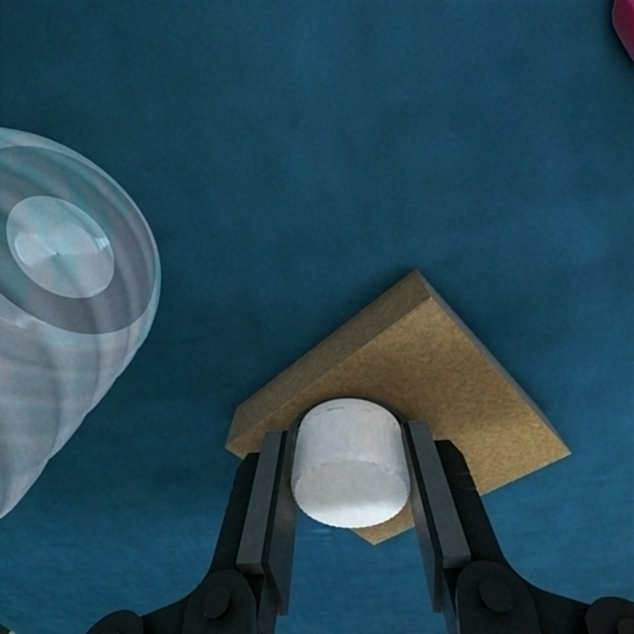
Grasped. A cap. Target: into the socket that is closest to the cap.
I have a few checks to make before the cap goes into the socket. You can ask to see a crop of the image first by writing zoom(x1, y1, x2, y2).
zoom(240, 330, 470, 560)
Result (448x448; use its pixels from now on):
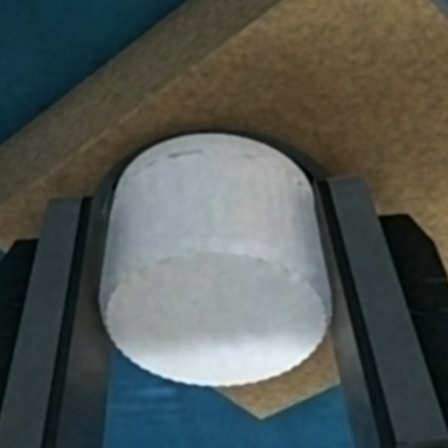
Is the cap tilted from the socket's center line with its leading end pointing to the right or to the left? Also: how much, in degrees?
1 deg right
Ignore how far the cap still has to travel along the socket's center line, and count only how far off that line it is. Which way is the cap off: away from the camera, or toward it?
toward
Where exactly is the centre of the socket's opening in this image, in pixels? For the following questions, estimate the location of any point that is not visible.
[214, 224]
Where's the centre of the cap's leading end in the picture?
[211, 207]
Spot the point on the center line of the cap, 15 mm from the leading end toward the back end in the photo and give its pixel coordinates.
[215, 290]
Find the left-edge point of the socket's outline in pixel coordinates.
[101, 228]
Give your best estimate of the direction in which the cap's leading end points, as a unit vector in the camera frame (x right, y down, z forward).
[0.04, -0.51, 0.86]
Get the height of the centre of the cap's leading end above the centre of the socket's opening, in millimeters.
1
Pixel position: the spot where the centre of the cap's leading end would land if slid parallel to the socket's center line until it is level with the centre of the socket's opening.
[211, 203]
